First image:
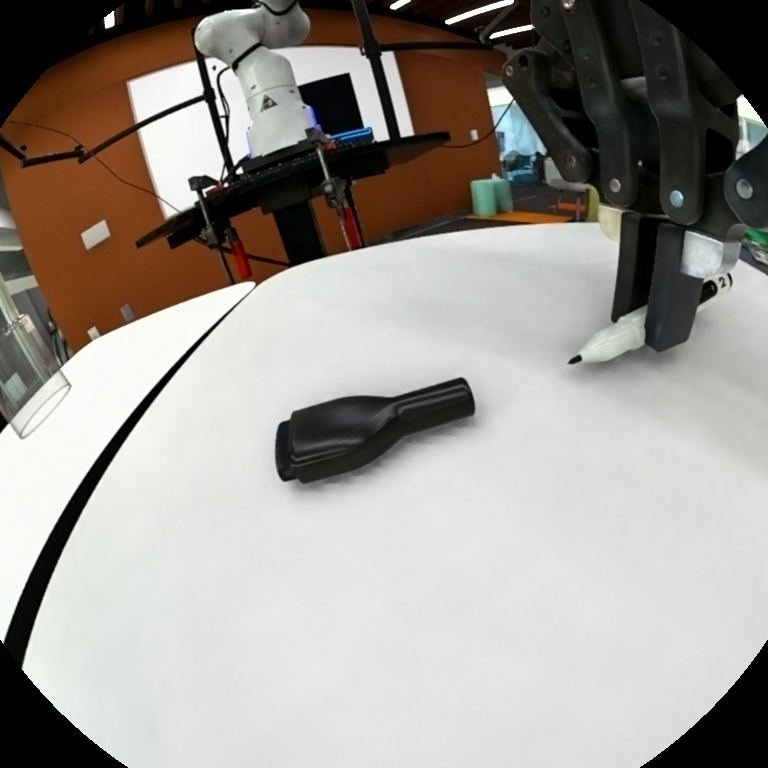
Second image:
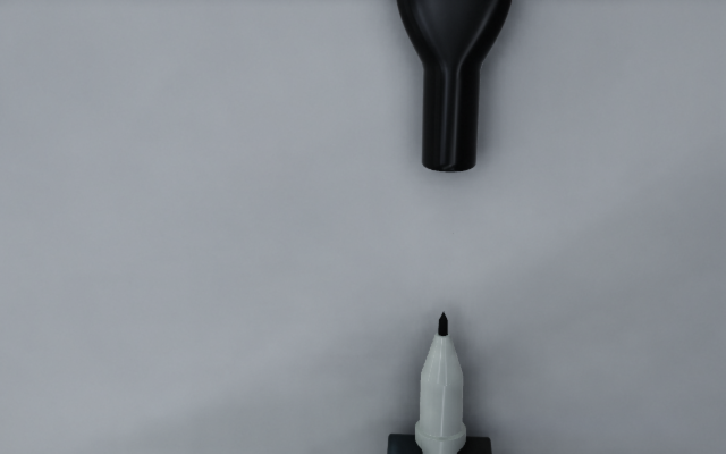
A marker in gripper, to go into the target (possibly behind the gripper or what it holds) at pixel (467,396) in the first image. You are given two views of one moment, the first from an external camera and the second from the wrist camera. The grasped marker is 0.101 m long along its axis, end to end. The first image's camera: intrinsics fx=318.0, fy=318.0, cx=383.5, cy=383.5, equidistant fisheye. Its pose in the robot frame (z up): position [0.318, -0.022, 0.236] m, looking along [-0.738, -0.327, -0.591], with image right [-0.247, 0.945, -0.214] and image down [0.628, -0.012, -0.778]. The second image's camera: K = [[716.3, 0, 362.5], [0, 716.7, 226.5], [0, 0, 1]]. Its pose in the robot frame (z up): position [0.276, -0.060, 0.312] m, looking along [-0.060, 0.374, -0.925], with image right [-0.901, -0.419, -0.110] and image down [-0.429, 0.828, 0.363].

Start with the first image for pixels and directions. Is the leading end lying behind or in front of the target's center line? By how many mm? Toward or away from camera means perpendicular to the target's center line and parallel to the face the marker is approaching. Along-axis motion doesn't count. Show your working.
The first image: leading end at [566, 364], target at [467, 396]
The second image: leading end at [443, 310], target at [448, 164]
Let g be the gap along the axis, d the offset away from the first image's camera, and s the offset downward in the first image
s ≈ 0.2 mm
In the first image it looks 29.3 mm out along the axis: 0.96 g - 0.27 d = 29.3
In the second image it looks -0.2 mm across the axis (right is positive): 0.73 d - 0.69 s = -0.2
Solving: g = 30.5 mm, d = -0.1 mm
Answer: 0.1 mm in front
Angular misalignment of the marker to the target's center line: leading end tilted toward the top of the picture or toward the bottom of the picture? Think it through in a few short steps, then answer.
Leading end at [566, 364]
50 mm back along its center line: [669, 311]
If it were straight, that would be at [666, 327]
The difference has a component of 14.4 px toward the top of the picture
At about 2.93 px/mm, that's 14.4 / 2.93 = 4.9 mm
Its back end leans asin(4.9 / 50) = 6° that way, so its leading end points toward the bottom of the picture
Answer: down
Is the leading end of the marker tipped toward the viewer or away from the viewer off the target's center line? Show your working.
Leading end at [566, 364]
50 mm back along its center line: [669, 311]
If it were straight, that would be at [666, 327]
The difference has a component of 8.7 px toward the viewer
At about 2.06 px/mm, that's 8.7 / 2.06 = 4.2 mm
Its back end leans asin(4.2 / 50) = 5° that way, so its leading end points away from the viewer
Answer: away
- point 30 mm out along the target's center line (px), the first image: [565, 364]
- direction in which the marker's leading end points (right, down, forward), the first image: [-0.92, 0.38, 0.04]
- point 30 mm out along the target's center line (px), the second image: [444, 309]
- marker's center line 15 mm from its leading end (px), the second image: [441, 379]
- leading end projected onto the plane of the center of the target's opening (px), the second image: [447, 164]
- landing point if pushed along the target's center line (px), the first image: [468, 396]
